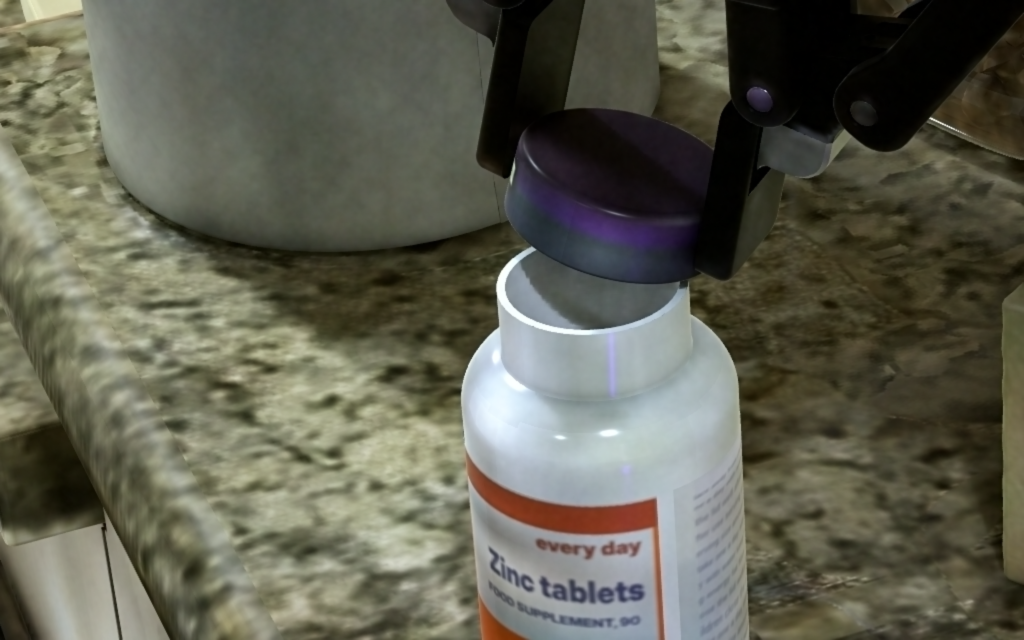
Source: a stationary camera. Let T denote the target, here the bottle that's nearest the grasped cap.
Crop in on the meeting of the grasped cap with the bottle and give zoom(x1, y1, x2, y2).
zoom(410, 70, 770, 430)
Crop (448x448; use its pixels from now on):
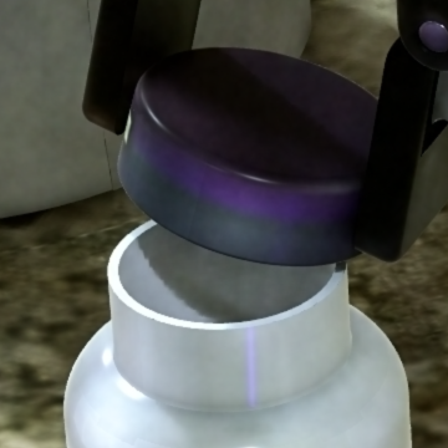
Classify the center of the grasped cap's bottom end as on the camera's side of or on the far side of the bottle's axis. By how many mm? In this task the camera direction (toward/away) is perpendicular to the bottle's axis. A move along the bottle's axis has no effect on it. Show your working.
Lower end at [251, 194], bottle at [226, 264]
Gap along the axis ≈ 5.8 mm
Pushed straight on, it lands at [253, 229]
Its miss has a component of 33.0 px away from the camera
Scale that way ≈ 3.7 px/mm
Offset = 33.0 / 3.7 = 8.9 mm
So: 8.9 mm to the far side
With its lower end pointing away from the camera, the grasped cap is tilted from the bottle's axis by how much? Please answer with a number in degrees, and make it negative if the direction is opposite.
-1
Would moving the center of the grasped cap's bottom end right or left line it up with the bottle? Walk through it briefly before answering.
Lower end at [251, 194], bottle at [226, 264]
Gap along the axis ≈ 5.8 mm
Pushed straight on, it lands at [253, 229]
Its miss has a component of 29.1 px right
Scale that way ≈ 7.01 px/mm
Offset = 29.1 / 7.01 = 4.2 mm
So: left
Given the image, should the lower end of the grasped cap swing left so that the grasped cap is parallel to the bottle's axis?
no
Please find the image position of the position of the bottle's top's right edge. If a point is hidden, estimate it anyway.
[348, 256]
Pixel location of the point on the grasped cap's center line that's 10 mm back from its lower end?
[267, 134]
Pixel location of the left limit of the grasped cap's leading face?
[116, 170]
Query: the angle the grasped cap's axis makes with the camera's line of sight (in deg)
61
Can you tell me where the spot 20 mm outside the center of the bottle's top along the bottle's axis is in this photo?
[218, 142]
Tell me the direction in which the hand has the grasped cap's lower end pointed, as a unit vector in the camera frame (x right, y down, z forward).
[-0.21, 0.84, 0.51]
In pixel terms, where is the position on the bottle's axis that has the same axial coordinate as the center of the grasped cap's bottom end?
[224, 229]
